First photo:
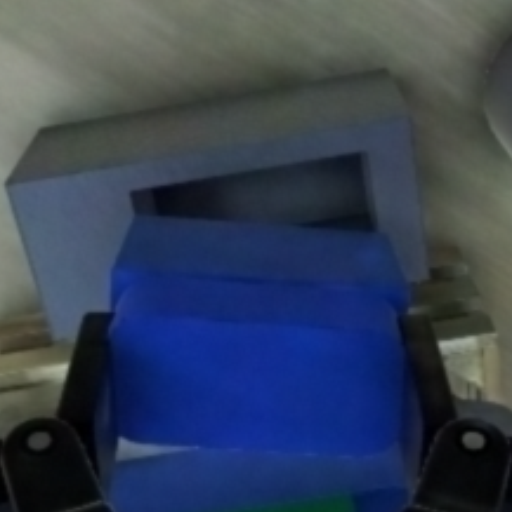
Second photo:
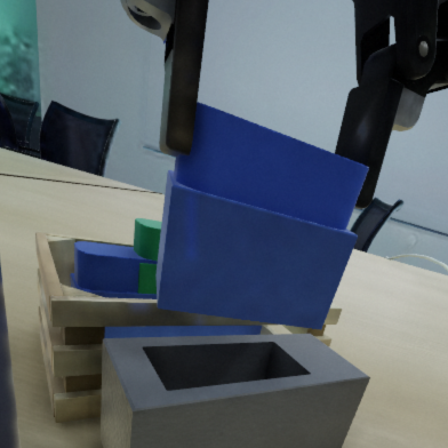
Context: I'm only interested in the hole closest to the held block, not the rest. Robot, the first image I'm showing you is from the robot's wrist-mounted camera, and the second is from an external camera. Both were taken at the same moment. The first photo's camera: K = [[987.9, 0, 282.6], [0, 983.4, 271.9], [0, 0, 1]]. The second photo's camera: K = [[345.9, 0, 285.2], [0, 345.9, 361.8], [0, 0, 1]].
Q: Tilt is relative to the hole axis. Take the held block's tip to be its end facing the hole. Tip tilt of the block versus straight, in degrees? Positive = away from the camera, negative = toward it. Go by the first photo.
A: +5°
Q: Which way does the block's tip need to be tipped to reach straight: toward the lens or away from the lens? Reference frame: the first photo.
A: Toward the lens, by 5°.
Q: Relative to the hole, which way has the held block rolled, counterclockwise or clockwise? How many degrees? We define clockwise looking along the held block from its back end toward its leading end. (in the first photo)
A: Clockwise, 15°
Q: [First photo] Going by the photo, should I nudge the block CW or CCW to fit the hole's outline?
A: Nudge it 15° CCW.
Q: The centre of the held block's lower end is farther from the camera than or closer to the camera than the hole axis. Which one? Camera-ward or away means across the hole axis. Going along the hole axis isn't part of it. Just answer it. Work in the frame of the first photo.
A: Farther
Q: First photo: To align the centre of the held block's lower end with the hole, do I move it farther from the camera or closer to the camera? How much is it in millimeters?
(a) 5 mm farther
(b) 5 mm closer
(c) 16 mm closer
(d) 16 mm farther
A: b
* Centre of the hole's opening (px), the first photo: (258, 225)
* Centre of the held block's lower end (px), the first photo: (257, 282)
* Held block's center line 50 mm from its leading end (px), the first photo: (256, 370)
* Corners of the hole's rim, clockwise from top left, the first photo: (128, 191), (367, 150), (382, 259), (155, 297)
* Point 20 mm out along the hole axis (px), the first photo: (259, 256)
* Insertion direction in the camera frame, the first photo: [-0.03, -0.43, 0.90]
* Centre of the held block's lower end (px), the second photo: (239, 302)
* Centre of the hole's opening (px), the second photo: (231, 361)
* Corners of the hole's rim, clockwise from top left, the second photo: (141, 346), (274, 341), (311, 374), (166, 390)
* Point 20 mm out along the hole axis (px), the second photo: (240, 316)
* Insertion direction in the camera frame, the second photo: [-0.25, 0.87, 0.43]
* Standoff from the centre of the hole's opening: 24 mm
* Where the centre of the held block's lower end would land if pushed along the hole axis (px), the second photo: (229, 355)
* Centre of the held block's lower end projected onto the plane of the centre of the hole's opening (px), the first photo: (256, 243)
